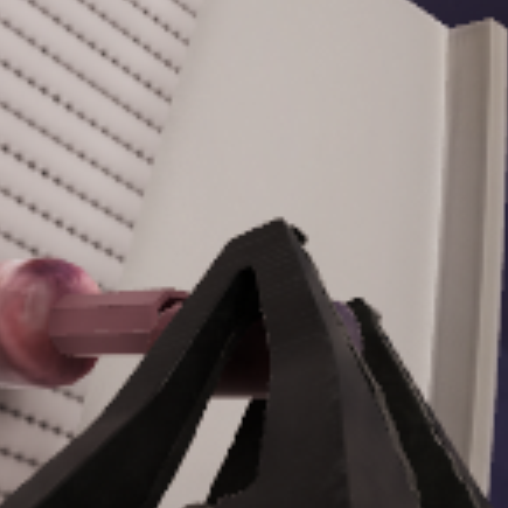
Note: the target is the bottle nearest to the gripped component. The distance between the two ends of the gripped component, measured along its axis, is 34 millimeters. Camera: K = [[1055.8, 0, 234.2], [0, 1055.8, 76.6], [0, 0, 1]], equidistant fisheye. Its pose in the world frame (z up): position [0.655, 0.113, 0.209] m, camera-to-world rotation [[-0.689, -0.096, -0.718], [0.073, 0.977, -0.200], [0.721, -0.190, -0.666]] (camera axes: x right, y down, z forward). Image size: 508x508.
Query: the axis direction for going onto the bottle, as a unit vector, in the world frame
[0.00, 0.00, -1.00]
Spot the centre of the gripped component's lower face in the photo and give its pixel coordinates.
(179, 351)
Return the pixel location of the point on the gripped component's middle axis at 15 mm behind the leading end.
(244, 350)
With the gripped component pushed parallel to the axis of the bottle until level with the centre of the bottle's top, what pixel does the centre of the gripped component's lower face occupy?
(162, 351)
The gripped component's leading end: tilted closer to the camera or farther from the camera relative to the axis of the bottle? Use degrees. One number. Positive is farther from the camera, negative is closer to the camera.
-1
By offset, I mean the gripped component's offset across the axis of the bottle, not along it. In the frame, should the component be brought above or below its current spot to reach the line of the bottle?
Above
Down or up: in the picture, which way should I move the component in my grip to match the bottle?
up
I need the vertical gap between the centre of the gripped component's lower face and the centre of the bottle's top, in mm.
4 mm
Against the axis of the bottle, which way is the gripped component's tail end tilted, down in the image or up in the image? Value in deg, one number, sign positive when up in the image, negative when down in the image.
0
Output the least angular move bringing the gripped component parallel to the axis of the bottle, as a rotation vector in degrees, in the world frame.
[0, 1, 0]
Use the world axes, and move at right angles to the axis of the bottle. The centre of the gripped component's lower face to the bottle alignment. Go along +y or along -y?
-y
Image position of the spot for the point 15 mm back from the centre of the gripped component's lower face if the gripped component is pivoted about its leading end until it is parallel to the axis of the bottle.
(243, 350)
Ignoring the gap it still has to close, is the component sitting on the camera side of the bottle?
Yes
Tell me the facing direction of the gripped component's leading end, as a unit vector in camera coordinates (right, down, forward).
[-0.73, 0.19, 0.66]
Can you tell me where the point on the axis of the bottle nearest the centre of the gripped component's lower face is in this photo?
(193, 321)
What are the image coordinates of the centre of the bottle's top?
(176, 322)
